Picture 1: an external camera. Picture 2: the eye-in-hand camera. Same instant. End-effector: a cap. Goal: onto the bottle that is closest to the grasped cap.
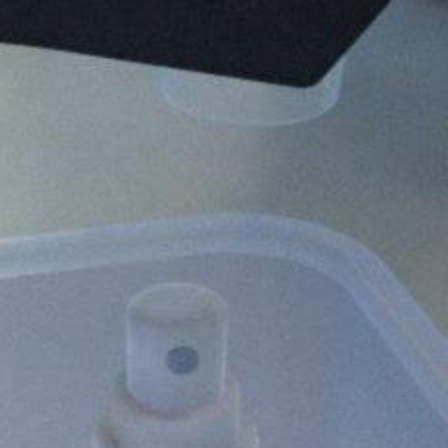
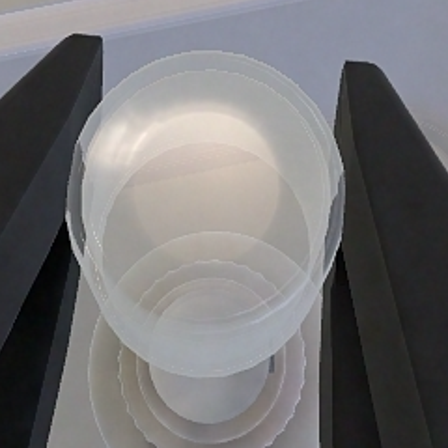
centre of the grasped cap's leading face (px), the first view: (246, 93)
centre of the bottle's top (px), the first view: (177, 303)
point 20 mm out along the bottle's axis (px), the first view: (180, 172)
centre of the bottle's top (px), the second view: (209, 354)
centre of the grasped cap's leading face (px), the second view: (206, 249)
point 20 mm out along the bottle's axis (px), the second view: (205, 347)
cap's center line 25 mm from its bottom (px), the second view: (206, 190)
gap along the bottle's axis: 31 mm
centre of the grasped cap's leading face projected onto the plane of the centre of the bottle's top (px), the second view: (210, 277)
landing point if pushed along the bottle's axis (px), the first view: (236, 303)
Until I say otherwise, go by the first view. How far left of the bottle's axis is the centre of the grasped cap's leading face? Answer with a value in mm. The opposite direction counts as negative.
-8
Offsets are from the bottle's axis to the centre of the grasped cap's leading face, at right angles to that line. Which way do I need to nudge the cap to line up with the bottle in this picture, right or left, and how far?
Left, 8 mm
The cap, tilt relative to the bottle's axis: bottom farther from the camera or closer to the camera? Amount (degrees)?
farther, 0.7°
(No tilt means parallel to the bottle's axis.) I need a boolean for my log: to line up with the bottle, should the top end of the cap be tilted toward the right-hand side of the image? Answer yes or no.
no
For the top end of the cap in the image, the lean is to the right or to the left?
right
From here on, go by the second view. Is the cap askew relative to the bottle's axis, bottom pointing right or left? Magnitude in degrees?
left, 1.1°
